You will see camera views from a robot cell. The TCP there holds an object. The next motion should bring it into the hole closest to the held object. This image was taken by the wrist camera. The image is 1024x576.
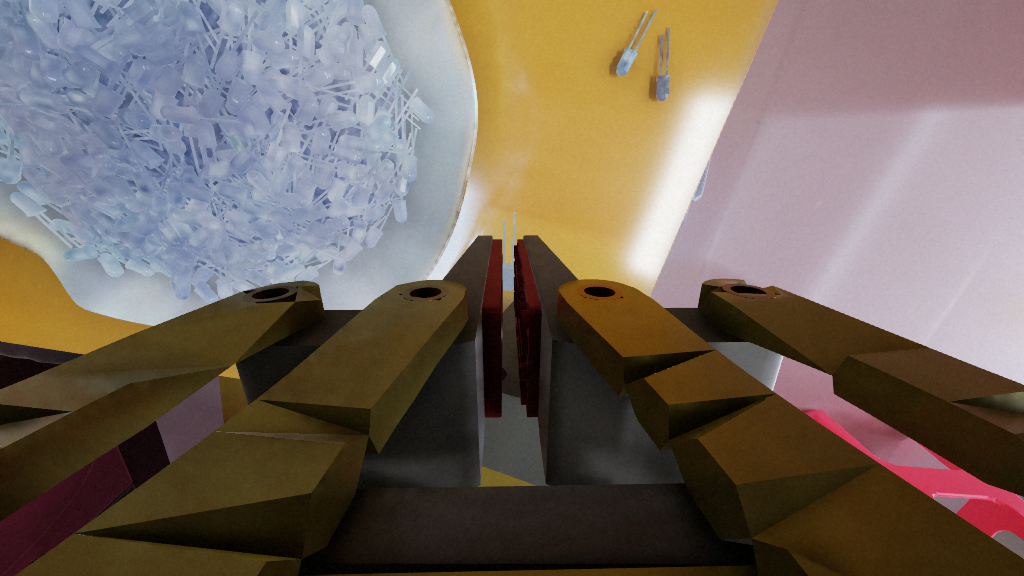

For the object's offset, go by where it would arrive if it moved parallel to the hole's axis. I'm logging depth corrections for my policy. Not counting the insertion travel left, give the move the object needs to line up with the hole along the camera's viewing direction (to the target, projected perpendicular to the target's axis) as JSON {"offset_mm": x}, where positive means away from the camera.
{"offset_mm": -4.6}
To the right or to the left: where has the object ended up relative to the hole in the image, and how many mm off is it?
To the right, 4.1 mm
